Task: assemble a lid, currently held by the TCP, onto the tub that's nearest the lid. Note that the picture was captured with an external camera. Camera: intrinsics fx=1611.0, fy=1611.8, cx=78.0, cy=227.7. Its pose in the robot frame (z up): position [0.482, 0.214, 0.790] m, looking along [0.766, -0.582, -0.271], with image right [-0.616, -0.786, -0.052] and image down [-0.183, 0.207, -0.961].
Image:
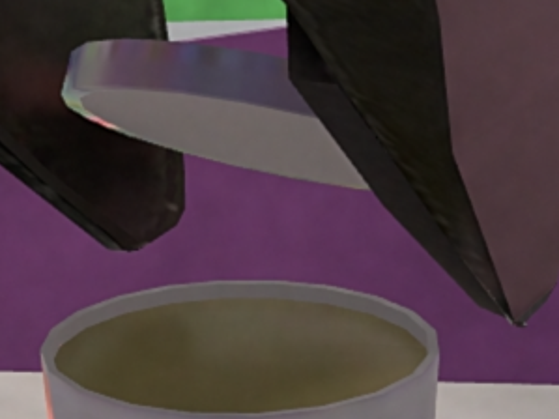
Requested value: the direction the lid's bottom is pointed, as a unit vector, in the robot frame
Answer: [-0.10, 0.42, -0.90]

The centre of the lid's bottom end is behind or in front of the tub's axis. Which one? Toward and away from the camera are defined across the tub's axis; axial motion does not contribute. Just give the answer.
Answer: Behind

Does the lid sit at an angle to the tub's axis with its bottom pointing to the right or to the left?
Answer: Left

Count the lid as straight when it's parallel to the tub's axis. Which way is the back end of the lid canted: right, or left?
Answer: It's canted right.

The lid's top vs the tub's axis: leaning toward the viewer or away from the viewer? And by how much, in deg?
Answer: 22° away

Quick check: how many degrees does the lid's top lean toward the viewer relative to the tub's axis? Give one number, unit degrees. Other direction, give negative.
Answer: -22

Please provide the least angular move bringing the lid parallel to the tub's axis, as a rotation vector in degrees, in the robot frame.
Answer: [-25, -6, 0]

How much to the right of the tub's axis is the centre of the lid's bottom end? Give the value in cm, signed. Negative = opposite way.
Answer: 0.4

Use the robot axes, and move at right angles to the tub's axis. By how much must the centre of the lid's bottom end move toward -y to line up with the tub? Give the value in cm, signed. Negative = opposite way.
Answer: -0.8
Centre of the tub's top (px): (237, 340)
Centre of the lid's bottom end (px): (270, 143)
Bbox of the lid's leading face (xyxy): [61, 85, 485, 194]
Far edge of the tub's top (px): (238, 299)
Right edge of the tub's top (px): (366, 338)
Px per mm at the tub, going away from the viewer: 3.1
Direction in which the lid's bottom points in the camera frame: [-0.22, 0.97, -0.08]
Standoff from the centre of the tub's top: 2.1 cm
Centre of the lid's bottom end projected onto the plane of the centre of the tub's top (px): (273, 317)
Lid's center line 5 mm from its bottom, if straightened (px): (269, 99)
